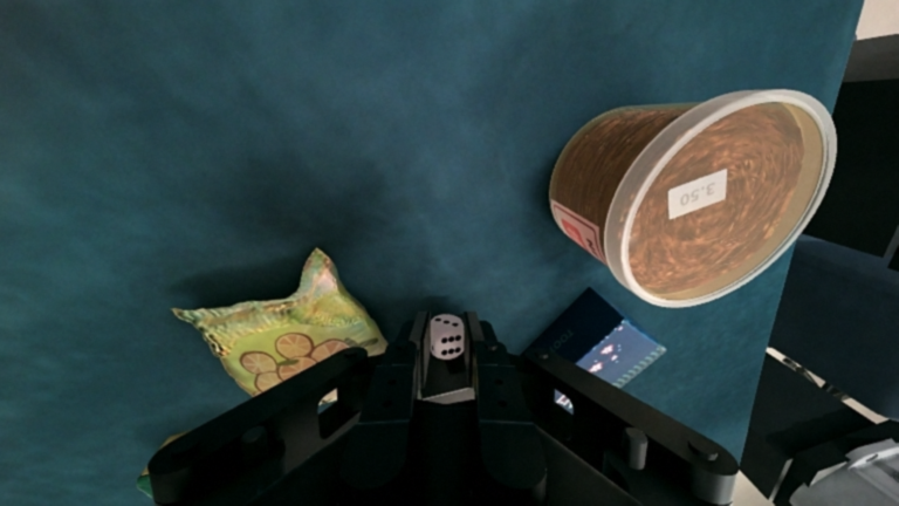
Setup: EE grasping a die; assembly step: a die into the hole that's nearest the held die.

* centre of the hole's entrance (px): (461, 358)
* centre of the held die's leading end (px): (446, 349)
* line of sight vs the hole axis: 43°
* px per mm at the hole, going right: 1.8
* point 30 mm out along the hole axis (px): (462, 315)
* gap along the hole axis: 2.9 mm
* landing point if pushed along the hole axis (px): (446, 353)
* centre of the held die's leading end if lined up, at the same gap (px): (461, 354)
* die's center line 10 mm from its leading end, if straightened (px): (446, 336)
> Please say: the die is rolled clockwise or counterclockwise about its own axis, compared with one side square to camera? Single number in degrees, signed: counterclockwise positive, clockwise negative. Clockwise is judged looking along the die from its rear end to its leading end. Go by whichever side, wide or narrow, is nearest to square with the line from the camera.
17
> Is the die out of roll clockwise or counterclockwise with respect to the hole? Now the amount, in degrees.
2° counterclockwise
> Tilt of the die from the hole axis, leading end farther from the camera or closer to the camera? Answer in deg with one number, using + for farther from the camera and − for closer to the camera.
-9
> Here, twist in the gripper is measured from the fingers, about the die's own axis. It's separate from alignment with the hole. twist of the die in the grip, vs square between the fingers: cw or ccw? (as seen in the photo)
ccw
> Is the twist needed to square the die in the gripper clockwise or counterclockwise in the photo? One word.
clockwise
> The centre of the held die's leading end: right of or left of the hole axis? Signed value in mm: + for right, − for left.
-8.5
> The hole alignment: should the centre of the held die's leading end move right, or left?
right
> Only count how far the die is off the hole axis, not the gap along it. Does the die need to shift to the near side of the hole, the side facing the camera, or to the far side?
near
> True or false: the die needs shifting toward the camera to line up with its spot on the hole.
True
